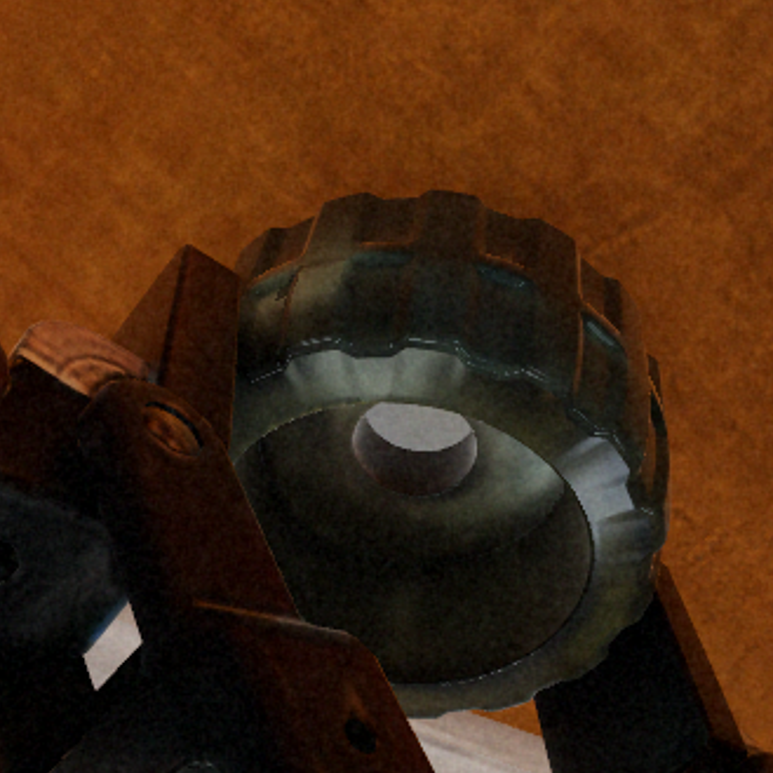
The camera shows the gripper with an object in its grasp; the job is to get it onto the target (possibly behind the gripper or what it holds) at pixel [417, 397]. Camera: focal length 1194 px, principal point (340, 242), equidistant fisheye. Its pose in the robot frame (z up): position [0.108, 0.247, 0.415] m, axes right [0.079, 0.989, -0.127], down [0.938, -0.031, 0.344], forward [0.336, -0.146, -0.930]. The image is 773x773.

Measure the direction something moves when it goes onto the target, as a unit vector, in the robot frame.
[0.00, 0.00, -1.00]

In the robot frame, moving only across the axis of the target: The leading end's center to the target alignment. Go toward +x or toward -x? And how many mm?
+x, 2.6 mm

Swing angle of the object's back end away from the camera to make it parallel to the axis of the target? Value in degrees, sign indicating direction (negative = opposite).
-8

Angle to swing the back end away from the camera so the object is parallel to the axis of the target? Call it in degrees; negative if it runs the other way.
-8

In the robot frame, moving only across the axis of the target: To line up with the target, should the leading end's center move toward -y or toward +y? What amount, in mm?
-y, 1.1 mm

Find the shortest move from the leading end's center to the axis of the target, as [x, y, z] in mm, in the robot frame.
[2.6, -1.1, 0.0]

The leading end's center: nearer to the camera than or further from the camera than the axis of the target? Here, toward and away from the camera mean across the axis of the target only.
nearer

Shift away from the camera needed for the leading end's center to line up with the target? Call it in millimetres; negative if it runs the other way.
2.8

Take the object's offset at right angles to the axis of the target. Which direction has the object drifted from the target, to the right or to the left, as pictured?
It has drifted to the right.

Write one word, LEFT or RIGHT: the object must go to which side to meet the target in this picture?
LEFT

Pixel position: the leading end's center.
(421, 400)

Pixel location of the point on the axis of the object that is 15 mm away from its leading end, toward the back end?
(410, 474)

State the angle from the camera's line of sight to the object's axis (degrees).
36 deg

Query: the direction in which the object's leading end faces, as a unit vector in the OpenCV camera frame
[0.14, -0.47, 0.87]

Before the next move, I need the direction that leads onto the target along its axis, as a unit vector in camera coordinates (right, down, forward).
[0.13, -0.34, 0.93]

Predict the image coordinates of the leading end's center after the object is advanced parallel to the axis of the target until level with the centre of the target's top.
(424, 379)

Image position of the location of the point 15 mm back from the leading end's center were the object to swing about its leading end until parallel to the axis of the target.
(412, 460)

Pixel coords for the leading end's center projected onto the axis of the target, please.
(413, 418)

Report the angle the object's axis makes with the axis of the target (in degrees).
8 deg
